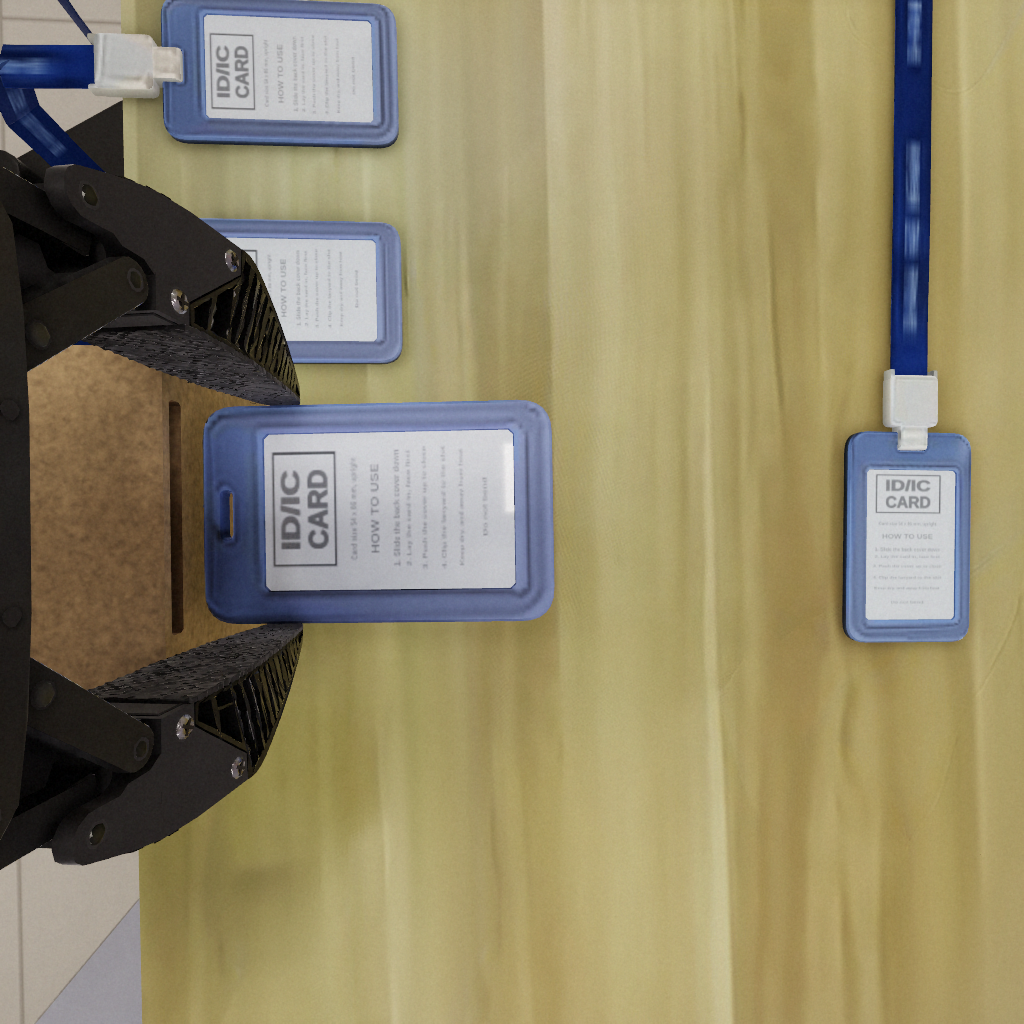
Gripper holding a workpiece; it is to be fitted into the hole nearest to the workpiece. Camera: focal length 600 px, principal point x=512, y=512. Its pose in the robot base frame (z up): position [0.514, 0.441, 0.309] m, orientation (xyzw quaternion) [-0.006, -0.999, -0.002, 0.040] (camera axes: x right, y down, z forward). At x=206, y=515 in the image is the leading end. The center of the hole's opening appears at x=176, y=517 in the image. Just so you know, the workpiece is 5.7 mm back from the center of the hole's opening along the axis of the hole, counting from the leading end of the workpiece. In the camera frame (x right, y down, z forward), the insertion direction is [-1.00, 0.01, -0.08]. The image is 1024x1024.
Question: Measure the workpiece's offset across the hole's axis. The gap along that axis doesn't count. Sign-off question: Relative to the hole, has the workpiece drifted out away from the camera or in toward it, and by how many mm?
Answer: Out away from the camera, 7.4 mm
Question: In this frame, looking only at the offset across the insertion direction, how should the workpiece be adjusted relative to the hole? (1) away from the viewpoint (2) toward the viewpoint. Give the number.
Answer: 2
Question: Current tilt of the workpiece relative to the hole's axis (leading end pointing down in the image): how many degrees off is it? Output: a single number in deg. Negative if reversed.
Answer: 0
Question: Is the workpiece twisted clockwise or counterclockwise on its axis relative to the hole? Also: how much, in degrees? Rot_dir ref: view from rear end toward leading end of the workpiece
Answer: 0°
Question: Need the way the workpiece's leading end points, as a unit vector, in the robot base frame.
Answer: [0.99, 0.01, -0.11]
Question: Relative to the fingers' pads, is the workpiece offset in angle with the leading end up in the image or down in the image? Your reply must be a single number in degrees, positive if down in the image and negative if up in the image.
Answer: 0
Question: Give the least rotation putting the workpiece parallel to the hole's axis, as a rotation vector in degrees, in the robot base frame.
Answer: [0, -7, 0]
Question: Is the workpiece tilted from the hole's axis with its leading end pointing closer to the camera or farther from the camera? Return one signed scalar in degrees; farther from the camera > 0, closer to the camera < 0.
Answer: +7
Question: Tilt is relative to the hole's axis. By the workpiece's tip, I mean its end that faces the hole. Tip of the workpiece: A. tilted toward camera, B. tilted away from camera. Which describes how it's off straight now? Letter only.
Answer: B
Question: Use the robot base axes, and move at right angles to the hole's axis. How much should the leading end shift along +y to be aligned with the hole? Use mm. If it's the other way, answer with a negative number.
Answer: +0.4
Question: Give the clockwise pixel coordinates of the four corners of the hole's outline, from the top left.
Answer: x=168, y=398, x=180, y=403, x=183, y=631, x=172, y=636
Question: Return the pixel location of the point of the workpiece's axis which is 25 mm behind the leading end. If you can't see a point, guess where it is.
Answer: x=283, y=514
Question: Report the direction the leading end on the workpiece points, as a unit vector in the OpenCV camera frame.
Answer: [-1.00, 0.02, 0.04]
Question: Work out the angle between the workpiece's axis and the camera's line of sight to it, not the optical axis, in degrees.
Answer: 61
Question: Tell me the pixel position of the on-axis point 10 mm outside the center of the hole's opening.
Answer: x=210, y=517
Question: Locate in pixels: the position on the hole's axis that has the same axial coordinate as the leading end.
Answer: x=195, y=517
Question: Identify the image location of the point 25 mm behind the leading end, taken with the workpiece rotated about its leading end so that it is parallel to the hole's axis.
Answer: x=286, y=514
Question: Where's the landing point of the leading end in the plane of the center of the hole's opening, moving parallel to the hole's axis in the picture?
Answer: x=187, y=515
